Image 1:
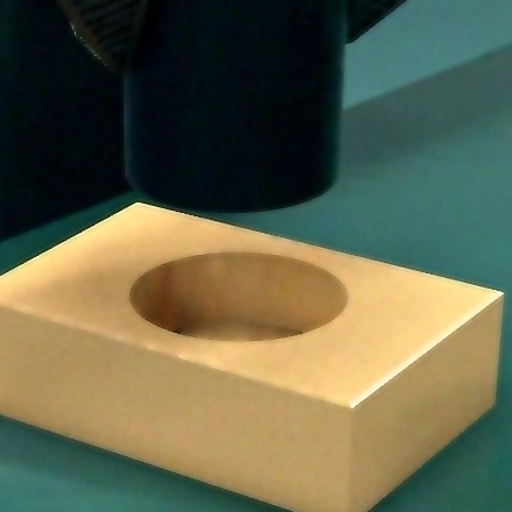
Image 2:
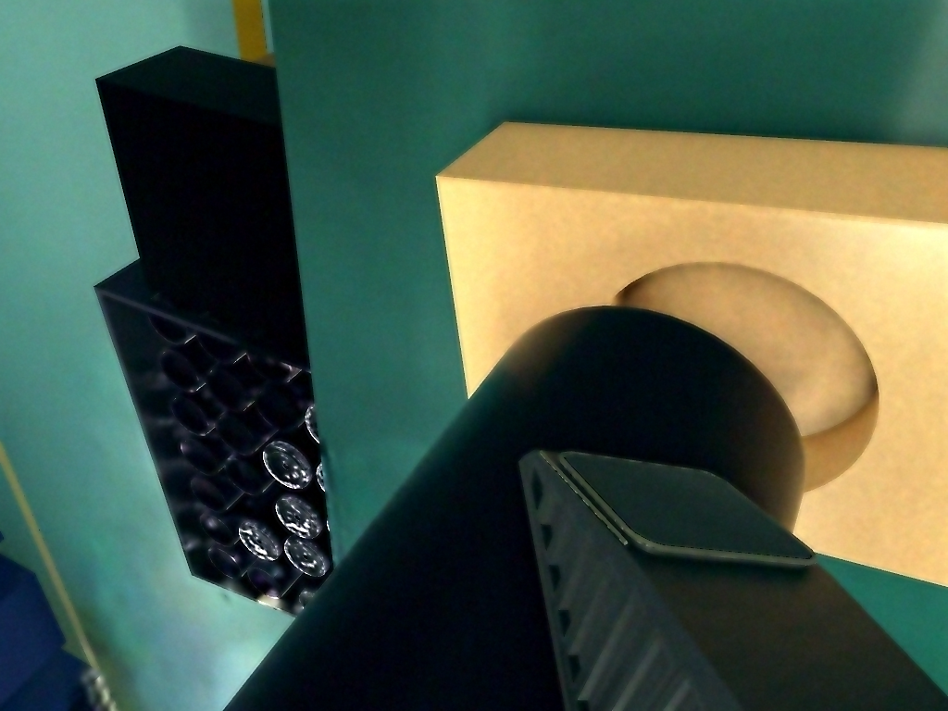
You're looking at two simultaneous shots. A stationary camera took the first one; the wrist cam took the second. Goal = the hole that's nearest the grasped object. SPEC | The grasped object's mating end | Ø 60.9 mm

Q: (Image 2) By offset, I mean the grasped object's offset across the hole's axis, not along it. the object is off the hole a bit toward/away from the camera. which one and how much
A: toward, 6 mm
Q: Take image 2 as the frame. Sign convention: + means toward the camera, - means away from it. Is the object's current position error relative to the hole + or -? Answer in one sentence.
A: The error is +.
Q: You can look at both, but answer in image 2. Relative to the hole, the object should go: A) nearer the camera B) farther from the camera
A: B
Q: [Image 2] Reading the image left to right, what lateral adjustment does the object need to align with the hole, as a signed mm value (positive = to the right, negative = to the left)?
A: +10 mm
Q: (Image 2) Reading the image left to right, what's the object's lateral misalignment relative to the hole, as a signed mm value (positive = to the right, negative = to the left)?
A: -10 mm
